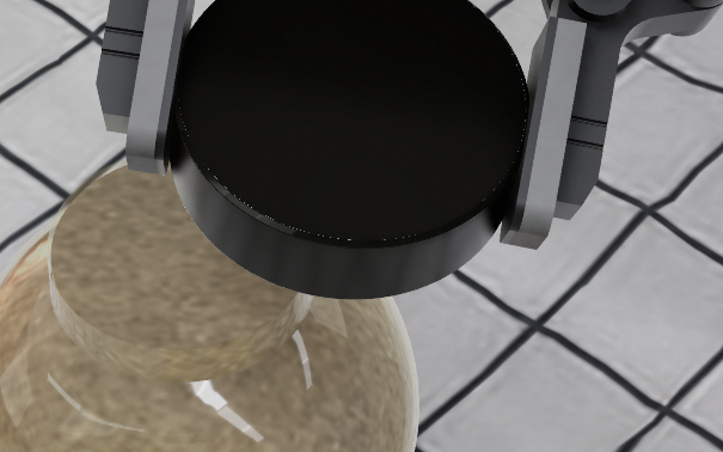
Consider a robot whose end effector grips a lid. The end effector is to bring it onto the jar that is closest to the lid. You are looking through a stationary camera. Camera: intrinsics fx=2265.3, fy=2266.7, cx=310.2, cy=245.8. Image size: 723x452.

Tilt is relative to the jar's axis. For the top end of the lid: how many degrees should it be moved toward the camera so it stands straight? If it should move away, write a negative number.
-9°

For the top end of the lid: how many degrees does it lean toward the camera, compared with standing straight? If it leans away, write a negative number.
+9°

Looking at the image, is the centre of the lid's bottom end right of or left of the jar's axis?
right

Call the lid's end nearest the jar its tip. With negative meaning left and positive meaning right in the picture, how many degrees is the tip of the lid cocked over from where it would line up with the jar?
-5°

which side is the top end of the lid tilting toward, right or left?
right

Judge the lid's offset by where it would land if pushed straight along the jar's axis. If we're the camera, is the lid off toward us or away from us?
toward us

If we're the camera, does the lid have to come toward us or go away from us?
away from us

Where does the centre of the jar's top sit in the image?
[180, 244]

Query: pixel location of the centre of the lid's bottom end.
[342, 151]

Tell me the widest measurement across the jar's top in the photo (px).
268 px

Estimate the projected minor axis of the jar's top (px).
199 px

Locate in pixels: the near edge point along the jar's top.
[180, 349]

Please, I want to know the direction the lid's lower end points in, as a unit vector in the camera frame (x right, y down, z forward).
[-0.09, 0.54, 0.84]

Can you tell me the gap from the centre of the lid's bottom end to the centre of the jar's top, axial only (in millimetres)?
33.9 mm

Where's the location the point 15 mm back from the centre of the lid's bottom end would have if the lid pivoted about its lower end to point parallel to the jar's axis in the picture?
[343, 92]

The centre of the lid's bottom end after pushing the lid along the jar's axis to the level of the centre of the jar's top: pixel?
[340, 274]
